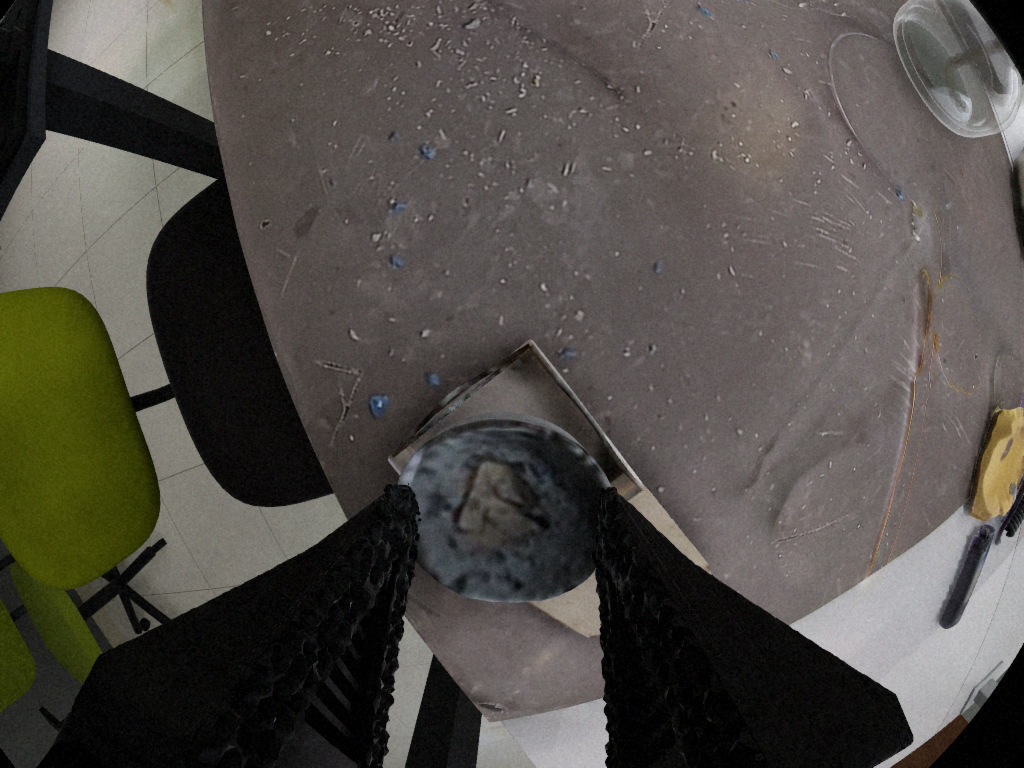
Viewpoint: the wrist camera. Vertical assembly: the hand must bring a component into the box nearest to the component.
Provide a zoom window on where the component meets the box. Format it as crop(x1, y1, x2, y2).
crop(250, 268, 750, 768)
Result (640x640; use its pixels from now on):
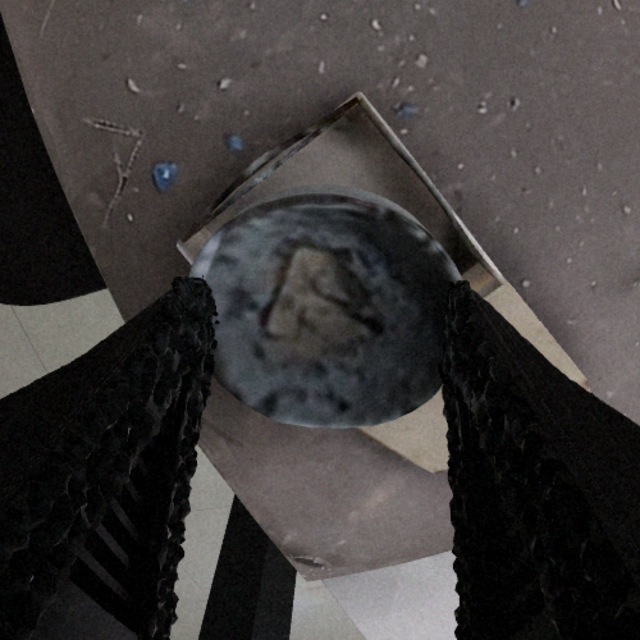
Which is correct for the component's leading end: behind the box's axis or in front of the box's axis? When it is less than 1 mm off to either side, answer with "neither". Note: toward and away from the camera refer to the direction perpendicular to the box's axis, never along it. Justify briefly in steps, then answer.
Leading end at (326, 296), box at (342, 269)
Gap along the axis ≈ 8.3 mm
Pushed straight in, it lands at (328, 279)
Its miss has a component of 10.9 px away from the viewer
Scale that way ≈ 4.24 px/mm
Offset = 10.9 / 4.24 = 2.6 mm
Answer: Behind
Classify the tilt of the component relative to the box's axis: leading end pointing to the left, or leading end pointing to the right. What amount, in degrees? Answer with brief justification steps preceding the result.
Leading end at (326, 296)
10 mm back along its center line: (324, 321)
If it were straight, that would be at (323, 320)
The difference has a component of 0.7 px to the right
At about 5.43 px/mm, that's 0.7 / 5.43 = 0.1 mm
Its rear end leans asin(0.1 / 10) = 1° that way, so its leading end points to the left
Answer: 1 deg left
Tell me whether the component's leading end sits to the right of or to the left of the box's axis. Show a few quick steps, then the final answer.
Leading end at (326, 296), box at (342, 269)
Gap along the axis ≈ 8.3 mm
Pushed straight in, it lands at (328, 279)
Its miss has a component of 13.2 px to the left
Scale that way ≈ 4.67 px/mm
Offset = 13.2 / 4.67 = 2.8 mm
Answer: Left
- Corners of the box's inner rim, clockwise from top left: (179, 245), (359, 101), (503, 286), (327, 403)
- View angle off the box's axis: 23 deg
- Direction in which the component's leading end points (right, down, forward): [0.02, -0.20, 0.98]
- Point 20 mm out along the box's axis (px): (340, 313)
